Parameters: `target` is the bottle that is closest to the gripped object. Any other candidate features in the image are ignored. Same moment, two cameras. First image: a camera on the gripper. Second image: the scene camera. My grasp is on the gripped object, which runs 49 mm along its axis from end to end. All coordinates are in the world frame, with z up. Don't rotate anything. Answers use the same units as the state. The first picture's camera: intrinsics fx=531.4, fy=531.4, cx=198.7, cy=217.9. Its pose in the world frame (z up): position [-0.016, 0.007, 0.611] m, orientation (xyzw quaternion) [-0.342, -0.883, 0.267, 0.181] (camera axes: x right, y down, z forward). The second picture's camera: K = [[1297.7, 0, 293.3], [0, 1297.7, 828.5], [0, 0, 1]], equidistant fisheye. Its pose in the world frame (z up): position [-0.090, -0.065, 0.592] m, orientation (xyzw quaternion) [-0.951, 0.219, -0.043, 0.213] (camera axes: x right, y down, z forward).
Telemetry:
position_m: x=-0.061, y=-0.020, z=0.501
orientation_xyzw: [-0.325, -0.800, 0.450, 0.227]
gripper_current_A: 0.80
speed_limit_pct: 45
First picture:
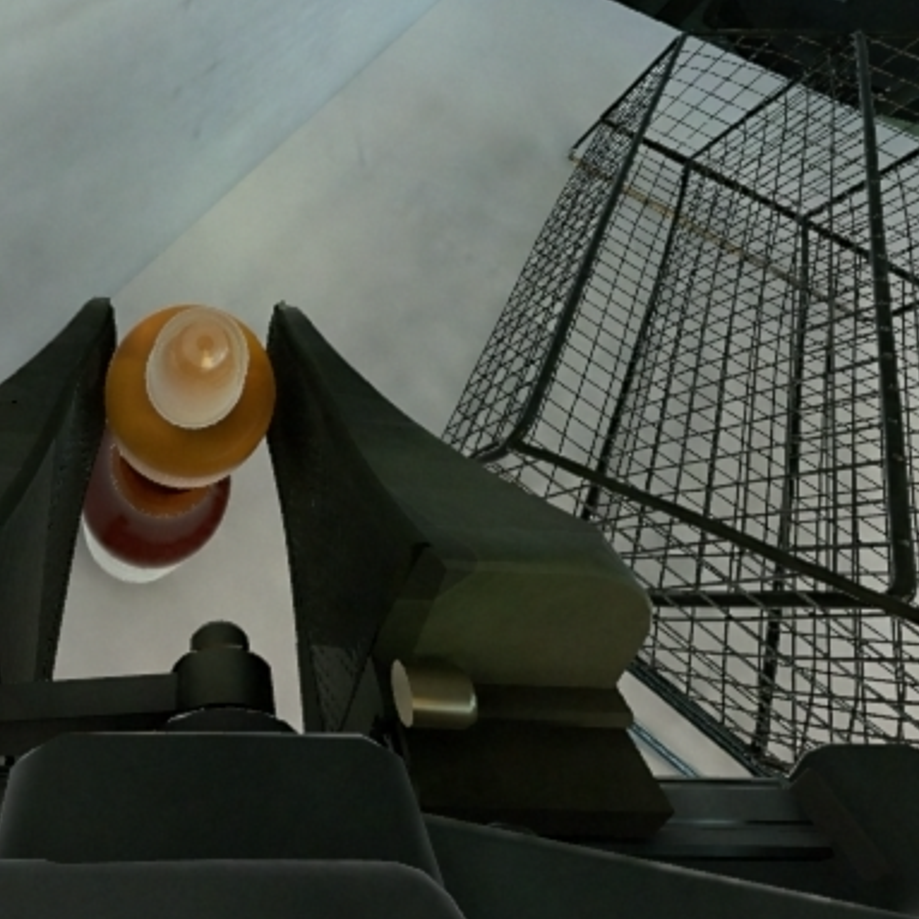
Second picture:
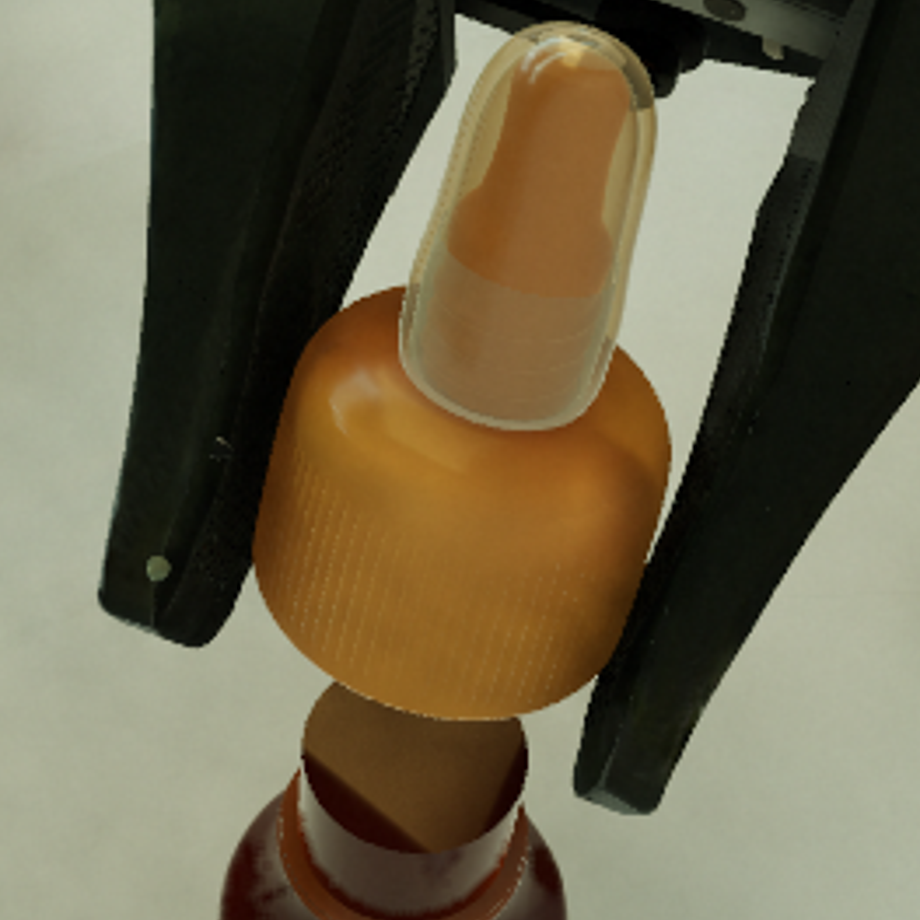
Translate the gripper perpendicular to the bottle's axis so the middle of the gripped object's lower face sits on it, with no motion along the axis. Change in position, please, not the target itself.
x=0.000, y=0.000, z=0.000

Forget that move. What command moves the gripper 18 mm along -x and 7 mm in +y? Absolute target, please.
x=-0.079, y=-0.013, z=0.501
